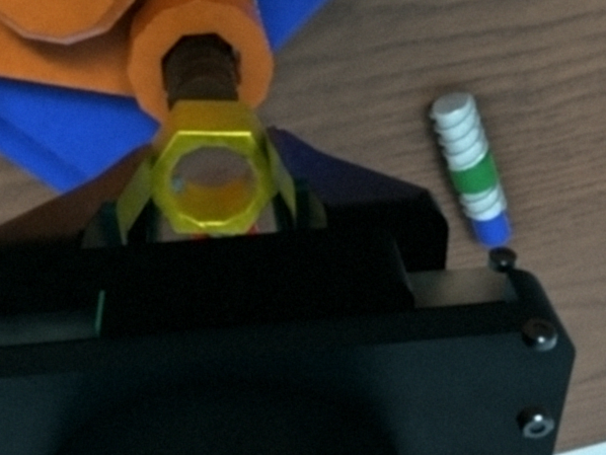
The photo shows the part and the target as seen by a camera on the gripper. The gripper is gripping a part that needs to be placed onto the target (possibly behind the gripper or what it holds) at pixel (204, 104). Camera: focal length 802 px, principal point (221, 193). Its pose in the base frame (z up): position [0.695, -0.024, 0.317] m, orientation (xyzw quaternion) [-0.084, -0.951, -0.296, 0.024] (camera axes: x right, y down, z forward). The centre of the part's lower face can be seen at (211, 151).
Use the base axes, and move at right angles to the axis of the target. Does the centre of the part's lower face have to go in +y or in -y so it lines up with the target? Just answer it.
-y

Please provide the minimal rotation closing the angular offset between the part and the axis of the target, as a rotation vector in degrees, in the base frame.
[-1, -4, 0]

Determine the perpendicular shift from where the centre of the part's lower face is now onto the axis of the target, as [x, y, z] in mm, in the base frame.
[-0.2, -3.2, 0.0]

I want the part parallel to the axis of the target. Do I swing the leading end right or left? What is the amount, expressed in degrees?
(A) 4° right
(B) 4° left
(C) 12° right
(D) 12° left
B

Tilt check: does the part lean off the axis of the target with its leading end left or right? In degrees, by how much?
4° right

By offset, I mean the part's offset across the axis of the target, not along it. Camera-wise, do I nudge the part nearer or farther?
nearer

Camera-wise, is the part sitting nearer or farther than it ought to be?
farther
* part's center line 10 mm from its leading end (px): (211, 172)
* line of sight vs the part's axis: 31°
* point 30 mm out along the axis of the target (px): (213, 160)
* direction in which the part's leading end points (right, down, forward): [-0.03, -0.56, 0.83]
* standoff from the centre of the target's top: 20.1 mm
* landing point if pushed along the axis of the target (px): (205, 114)
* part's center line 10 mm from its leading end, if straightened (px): (214, 172)
